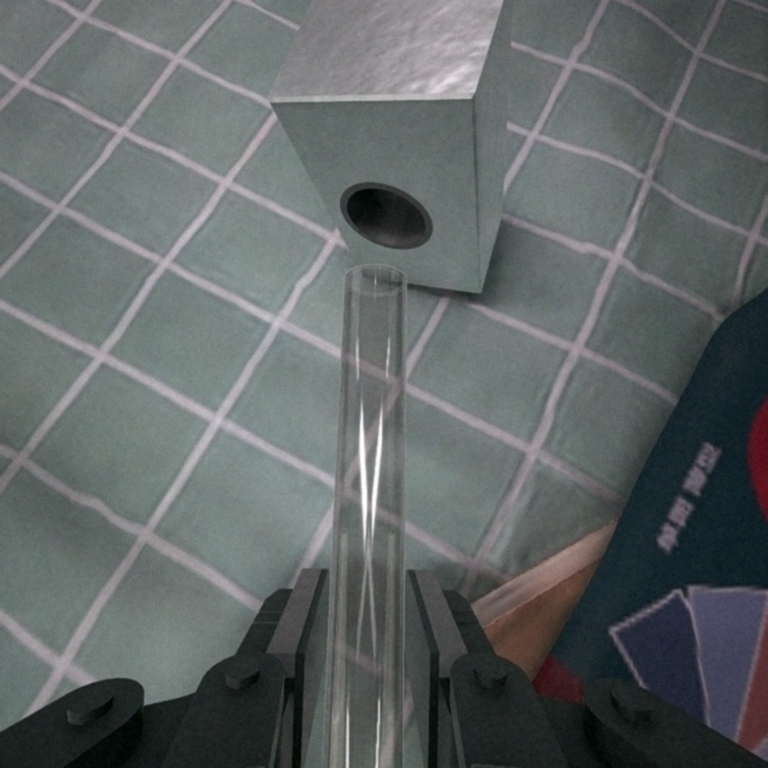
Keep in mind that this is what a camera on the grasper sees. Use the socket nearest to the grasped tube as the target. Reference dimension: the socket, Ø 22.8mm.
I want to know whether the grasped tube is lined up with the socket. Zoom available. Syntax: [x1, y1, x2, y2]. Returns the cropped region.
[130, 120, 540, 530]
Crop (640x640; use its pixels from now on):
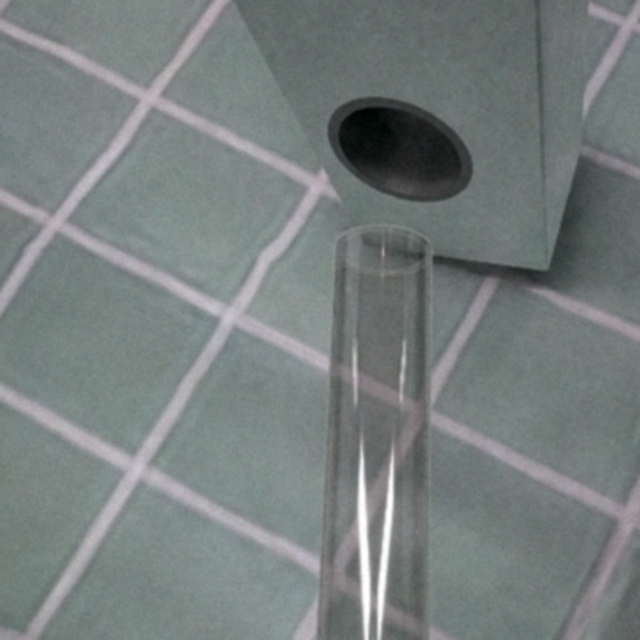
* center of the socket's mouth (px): (399, 155)
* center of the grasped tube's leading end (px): (383, 249)
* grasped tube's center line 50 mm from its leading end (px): (376, 508)
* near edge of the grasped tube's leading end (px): (391, 223)
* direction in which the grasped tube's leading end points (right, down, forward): [0.02, -0.97, 0.22]
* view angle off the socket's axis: 56°
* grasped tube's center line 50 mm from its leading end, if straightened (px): (299, 496)
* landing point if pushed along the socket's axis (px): (400, 197)
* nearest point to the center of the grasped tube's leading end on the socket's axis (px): (379, 212)

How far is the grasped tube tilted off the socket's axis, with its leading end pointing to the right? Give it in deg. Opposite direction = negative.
-16

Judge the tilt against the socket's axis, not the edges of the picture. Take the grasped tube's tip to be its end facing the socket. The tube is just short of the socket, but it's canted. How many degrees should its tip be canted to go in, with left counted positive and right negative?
-16°

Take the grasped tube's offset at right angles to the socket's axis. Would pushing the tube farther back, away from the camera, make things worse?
Yes

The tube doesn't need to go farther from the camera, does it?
No, it doesn't.

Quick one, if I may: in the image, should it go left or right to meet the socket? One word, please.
left

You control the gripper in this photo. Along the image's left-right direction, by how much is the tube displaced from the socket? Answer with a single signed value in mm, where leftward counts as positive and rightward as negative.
-2.7 mm
